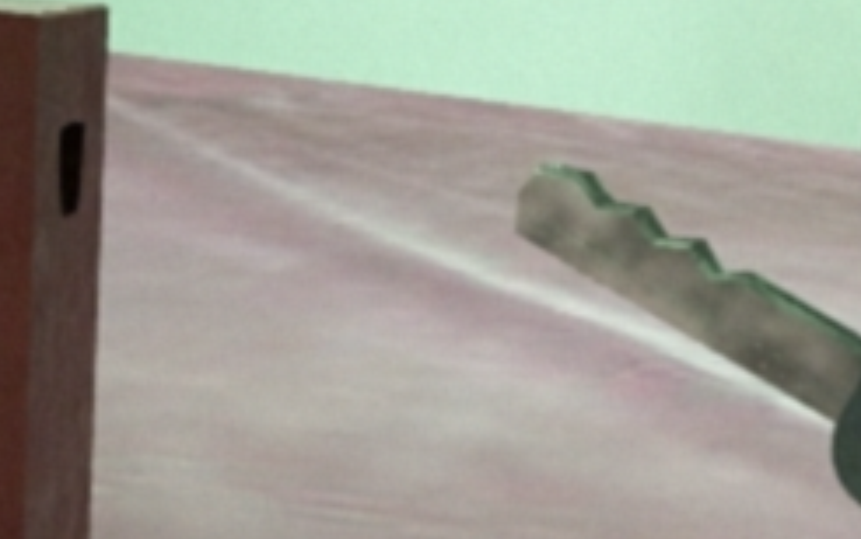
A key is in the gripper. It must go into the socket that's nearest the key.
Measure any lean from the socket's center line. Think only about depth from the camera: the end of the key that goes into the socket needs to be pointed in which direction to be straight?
Toward the camera
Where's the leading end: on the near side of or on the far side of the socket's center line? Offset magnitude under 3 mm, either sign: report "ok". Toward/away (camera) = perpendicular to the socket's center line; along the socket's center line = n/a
ok
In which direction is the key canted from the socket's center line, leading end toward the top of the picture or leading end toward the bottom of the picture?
up
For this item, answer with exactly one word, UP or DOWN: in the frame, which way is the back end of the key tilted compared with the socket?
DOWN
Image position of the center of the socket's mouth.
(71, 168)
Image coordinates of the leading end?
(525, 190)
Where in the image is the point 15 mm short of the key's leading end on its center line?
(693, 289)
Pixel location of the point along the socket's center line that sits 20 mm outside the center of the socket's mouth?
(331, 194)
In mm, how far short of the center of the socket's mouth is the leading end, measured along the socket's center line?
34.9 mm
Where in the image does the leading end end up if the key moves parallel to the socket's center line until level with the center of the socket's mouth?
(67, 144)
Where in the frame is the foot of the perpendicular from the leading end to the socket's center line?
(524, 213)
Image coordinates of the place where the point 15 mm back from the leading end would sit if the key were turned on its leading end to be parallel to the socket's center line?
(721, 209)
